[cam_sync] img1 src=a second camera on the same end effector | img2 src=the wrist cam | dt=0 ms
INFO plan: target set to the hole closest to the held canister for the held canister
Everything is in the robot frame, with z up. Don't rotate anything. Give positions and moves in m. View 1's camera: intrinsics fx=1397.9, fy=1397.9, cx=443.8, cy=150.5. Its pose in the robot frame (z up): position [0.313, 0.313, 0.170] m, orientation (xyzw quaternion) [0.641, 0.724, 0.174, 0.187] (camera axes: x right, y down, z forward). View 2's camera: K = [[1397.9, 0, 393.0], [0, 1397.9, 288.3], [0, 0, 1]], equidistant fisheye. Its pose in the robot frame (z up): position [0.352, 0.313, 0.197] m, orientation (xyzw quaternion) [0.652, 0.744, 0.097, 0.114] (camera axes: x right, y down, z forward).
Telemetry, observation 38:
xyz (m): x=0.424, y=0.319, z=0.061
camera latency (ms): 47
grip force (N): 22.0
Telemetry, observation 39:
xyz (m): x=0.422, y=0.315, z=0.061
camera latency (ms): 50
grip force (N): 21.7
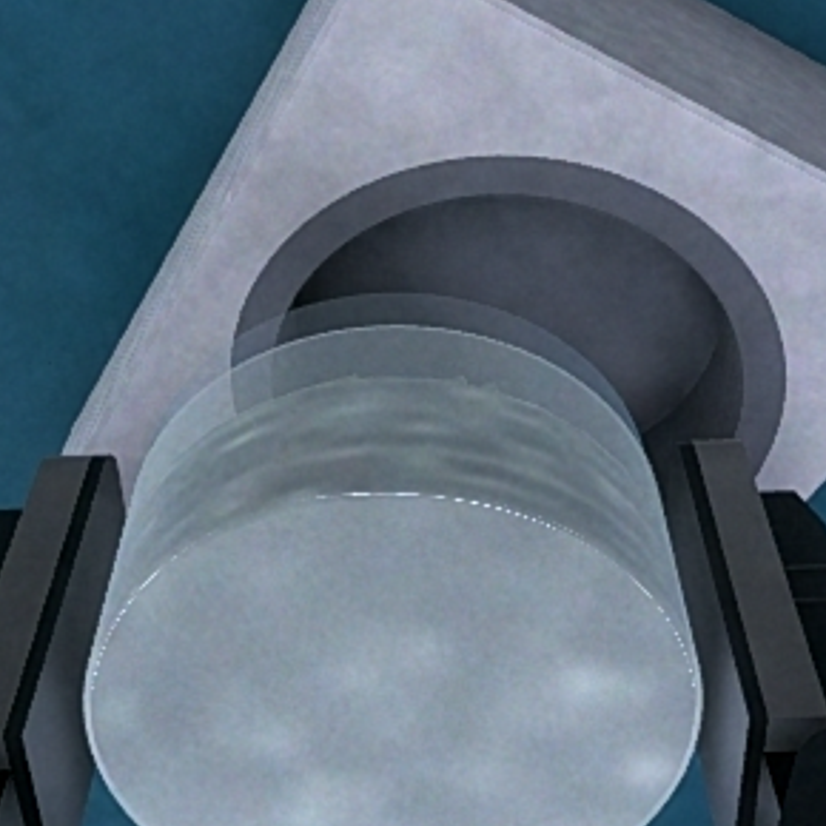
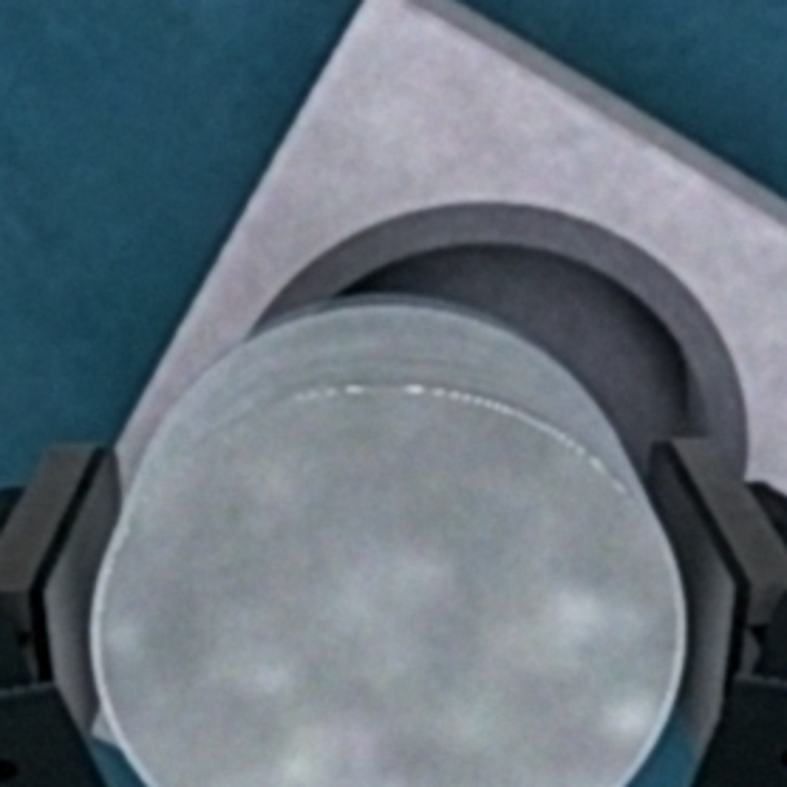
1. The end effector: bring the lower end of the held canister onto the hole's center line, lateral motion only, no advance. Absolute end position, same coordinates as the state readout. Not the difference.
x=0.420, y=0.327, z=0.061

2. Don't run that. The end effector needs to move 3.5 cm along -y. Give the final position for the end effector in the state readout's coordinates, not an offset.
x=0.422, y=0.280, z=0.061
